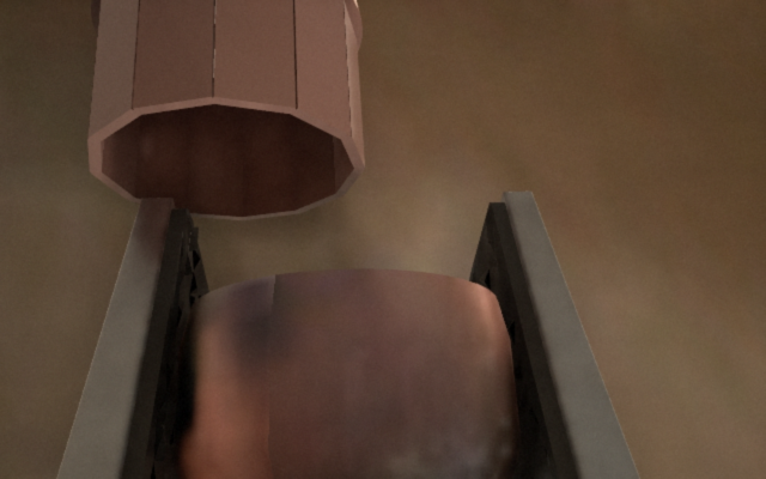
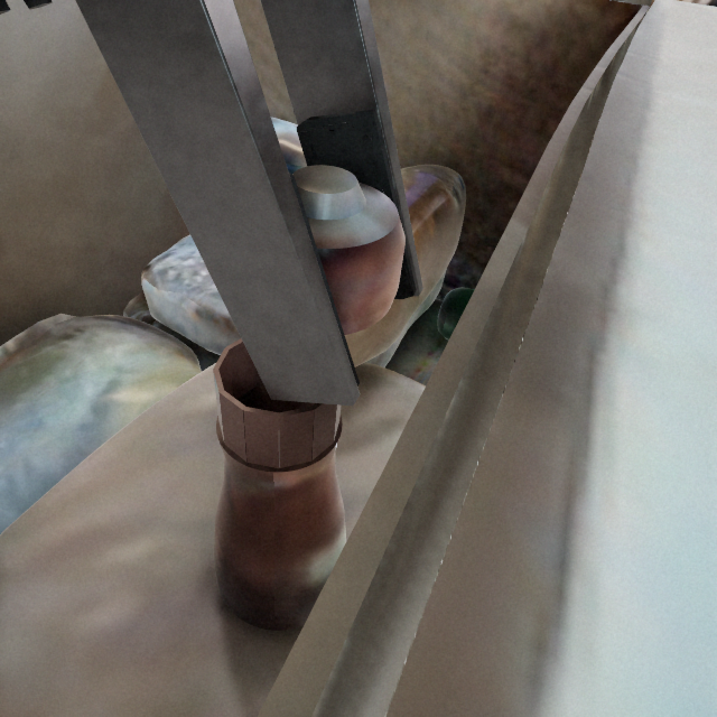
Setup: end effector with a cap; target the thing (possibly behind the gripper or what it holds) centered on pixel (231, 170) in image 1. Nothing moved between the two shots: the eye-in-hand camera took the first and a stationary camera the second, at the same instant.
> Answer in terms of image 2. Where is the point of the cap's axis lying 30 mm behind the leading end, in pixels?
(324, 180)
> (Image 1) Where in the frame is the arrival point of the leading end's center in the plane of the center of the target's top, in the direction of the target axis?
(339, 181)
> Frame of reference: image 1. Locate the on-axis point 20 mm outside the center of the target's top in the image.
(230, 322)
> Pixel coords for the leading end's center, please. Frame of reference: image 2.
(320, 289)
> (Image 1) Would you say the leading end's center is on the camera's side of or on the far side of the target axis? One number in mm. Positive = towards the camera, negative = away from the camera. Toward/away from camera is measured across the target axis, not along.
-4
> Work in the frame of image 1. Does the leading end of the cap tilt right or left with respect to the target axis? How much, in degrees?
right, 1 degree
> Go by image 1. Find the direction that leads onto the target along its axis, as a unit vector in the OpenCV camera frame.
[-0.07, -0.94, 0.34]
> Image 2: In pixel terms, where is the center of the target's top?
(280, 368)
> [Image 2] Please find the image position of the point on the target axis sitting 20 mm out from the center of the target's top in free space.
(279, 308)
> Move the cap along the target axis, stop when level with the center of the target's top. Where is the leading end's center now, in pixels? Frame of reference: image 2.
(317, 344)
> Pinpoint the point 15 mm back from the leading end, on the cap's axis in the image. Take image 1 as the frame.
(349, 436)
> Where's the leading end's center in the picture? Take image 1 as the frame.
(346, 314)
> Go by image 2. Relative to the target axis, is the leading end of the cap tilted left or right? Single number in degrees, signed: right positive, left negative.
1
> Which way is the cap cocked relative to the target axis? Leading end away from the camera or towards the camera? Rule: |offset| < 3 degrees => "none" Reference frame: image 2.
none
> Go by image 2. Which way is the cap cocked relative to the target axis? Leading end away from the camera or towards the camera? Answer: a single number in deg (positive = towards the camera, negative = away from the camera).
-1
